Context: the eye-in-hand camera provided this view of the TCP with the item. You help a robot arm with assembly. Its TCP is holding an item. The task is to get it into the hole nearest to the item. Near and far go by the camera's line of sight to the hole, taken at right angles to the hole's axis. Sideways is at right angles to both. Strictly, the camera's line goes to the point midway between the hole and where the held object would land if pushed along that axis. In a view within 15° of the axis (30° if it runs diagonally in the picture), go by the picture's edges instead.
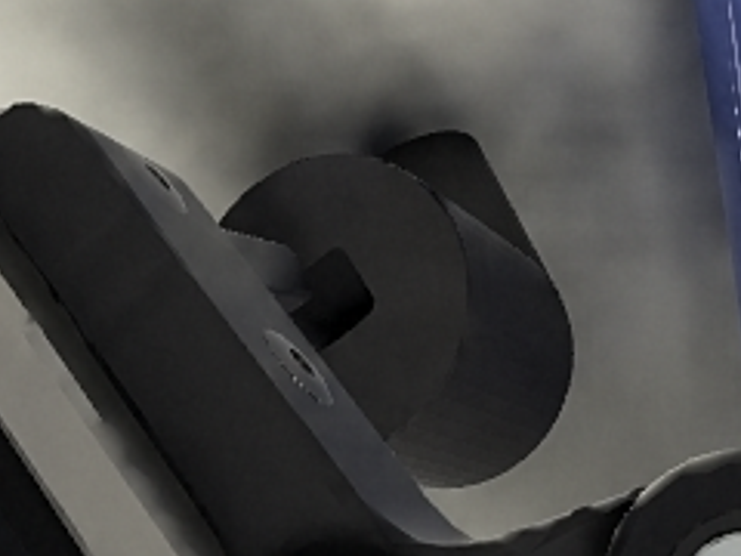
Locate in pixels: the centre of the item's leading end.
(273, 287)
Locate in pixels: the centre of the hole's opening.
(322, 304)
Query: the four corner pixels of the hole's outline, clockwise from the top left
(265, 300), (339, 242), (380, 307), (304, 365)
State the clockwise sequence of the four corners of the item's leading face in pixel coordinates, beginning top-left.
(228, 277), (288, 242), (318, 297), (258, 332)
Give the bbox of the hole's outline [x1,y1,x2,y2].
[265, 242, 380, 365]
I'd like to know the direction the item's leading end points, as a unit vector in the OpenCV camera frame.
[0.22, -0.03, 0.98]
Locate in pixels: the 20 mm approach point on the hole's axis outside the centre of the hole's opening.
(249, 271)
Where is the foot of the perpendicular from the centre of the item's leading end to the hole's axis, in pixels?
(285, 288)
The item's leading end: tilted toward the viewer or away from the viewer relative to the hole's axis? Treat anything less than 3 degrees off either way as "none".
Away
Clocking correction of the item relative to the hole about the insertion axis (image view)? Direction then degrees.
CCW 6 deg
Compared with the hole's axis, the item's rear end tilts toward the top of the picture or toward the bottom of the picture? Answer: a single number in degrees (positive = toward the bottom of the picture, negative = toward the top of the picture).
4
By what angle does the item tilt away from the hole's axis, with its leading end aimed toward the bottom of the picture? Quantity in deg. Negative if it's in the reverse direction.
-4
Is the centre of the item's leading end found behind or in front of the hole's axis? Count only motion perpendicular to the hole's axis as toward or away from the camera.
Behind
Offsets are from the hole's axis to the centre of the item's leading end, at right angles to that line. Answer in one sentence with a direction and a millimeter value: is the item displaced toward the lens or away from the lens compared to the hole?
It is displaced 1.6 mm away from the lens.
